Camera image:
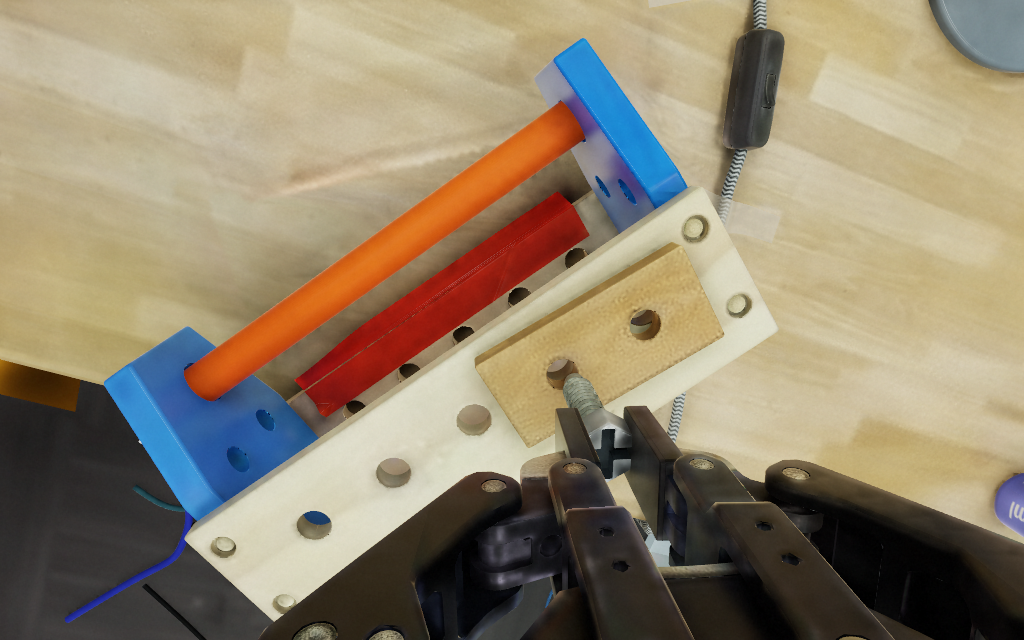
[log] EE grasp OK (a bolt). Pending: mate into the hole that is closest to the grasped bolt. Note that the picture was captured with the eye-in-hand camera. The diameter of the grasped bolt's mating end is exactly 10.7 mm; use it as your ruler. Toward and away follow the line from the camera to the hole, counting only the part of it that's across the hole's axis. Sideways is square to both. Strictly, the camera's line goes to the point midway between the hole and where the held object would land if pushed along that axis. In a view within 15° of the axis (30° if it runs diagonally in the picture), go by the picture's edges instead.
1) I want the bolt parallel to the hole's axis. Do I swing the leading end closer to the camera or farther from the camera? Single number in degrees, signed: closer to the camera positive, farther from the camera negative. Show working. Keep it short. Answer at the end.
If it were straight, the bolt would be seen about 26° from end-on
It's seen about 26° from end-on
Its tail end leans 26 - 26 = 0°
Answer: 0
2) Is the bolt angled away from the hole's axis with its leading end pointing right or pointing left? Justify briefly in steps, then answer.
Leading end at [573, 381]
50 mm back along its center line: [606, 452]
If it were straight, that would be at [610, 448]
The difference has a component of 5.6 px left
At about 3.47 px/mm, that's 5.6 / 3.47 = 1.6 mm
Its tail end leans asin(1.6 / 50) = 2° that way, so its leading end points right
Answer: Right
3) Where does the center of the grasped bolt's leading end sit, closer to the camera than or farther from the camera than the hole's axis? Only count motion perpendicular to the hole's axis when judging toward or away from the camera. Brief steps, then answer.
Leading end at [573, 381], hole at [562, 374]
Gap along the axis ≈ 5.4 mm
Pushed straight in, it lands at [570, 375]
Its miss has a component of 5.1 px farther from the camera
Scale that way ≈ 2.38 px/mm
Offset = 5.1 / 2.38 = 2.1 mm
Answer: Farther
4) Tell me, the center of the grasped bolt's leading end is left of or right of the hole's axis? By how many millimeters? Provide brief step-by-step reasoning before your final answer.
Leading end at [573, 381], hole at [562, 374]
Gap along the axis ≈ 5.4 mm
Pushed straight in, it lands at [570, 375]
Its miss has a component of 6.6 px right
Scale that way ≈ 2.61 px/mm
Offset = 6.6 / 2.61 = 2.5 mm
Answer: Right, 2.5 mm
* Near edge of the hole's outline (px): [555, 361]
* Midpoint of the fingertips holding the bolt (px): [599, 438]
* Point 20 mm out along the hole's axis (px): [573, 396]
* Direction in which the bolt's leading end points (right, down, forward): [-0.08, -0.30, 0.95]
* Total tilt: 2 deg
